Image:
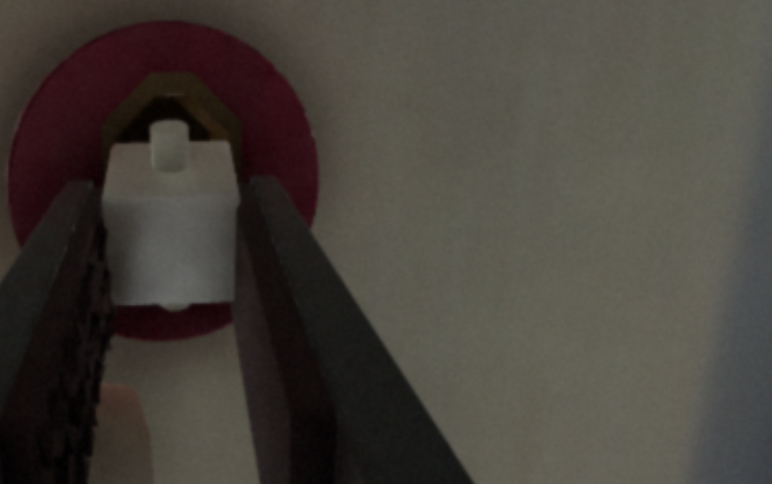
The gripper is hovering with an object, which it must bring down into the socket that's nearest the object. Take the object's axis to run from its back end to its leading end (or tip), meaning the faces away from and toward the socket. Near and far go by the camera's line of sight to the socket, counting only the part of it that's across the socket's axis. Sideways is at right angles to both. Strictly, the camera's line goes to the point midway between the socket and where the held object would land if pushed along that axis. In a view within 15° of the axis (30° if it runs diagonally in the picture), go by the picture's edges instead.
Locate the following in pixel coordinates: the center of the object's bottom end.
[172, 192]

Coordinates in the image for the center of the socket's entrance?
[174, 187]

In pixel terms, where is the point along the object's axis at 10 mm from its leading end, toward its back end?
[172, 225]

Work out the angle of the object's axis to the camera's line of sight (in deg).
28

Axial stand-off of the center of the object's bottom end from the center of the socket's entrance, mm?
6.9 mm

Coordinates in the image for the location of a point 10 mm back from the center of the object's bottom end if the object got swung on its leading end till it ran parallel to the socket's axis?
[190, 200]

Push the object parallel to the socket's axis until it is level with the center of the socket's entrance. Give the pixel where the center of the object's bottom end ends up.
[161, 187]

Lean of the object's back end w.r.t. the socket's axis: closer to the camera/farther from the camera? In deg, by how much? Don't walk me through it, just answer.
5° closer

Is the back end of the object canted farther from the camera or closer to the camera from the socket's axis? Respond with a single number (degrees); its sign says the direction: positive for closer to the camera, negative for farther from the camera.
+5

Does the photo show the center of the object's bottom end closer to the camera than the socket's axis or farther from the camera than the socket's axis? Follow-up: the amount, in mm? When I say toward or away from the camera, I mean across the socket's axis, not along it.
2.1 mm closer

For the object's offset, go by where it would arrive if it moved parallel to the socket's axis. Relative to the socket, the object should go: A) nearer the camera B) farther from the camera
B

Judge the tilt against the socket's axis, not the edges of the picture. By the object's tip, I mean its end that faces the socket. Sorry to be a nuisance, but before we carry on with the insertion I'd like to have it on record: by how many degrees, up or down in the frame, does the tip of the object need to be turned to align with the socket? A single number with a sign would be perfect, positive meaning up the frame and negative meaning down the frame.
-25°

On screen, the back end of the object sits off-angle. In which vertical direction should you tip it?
Up
